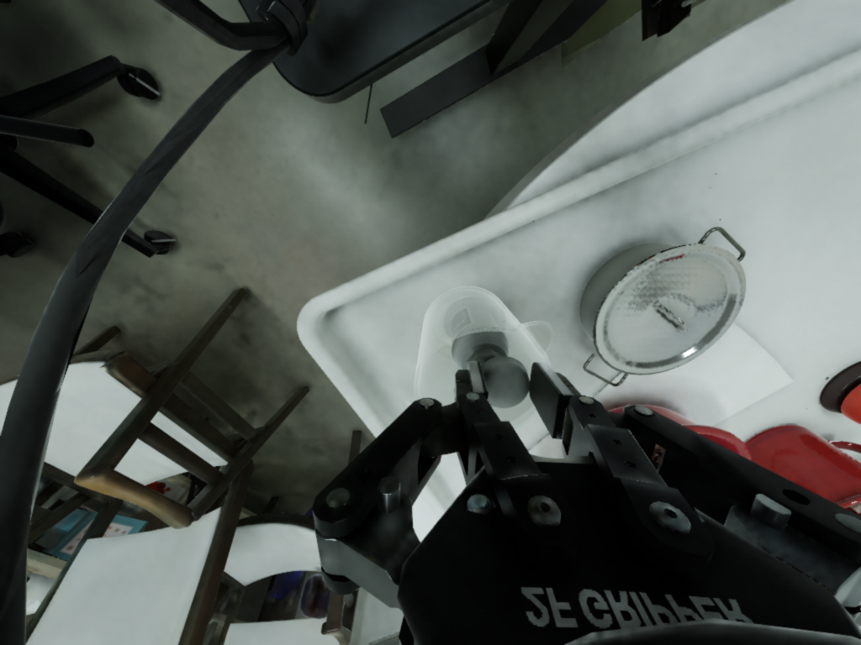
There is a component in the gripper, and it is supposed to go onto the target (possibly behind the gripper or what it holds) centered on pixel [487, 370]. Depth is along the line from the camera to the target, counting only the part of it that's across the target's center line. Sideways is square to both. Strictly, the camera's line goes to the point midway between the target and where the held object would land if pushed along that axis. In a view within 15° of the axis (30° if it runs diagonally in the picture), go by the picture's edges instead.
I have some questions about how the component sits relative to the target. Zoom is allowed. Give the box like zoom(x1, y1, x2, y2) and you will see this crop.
zoom(430, 340, 540, 450)
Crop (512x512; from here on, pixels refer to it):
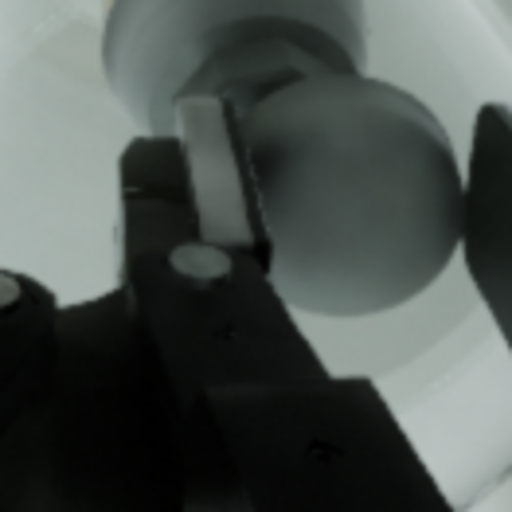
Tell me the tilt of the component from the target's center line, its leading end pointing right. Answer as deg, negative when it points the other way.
0
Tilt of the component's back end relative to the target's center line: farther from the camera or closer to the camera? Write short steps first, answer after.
Leading end at (335, 185)
10 mm back along its center line: (351, 226)
If it were straight, that would be at (356, 239)
The difference has a component of 12.5 px closer to the camera
At about 6.5 px/mm, that's 12.5 / 6.5 = 1.9 mm
Its back end leans asin(1.9 / 10) = 11° that way, so its leading end points farther from the camera
=> closer
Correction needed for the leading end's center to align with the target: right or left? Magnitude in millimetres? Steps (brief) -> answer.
Leading end at (335, 185), target at (266, 141)
Gap along the axis ≈ 14.7 mm
Pushed straight on, it lands at (307, 115)
Its miss has a component of 47.9 px right
Scale that way ≈ 7.54 px/mm
Offset = 47.9 / 7.54 = 6.4 mm
=> left, 6.4 mm
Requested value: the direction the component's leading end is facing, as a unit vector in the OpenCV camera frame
[0.04, -0.30, 0.95]
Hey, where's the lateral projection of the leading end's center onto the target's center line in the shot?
(290, 212)
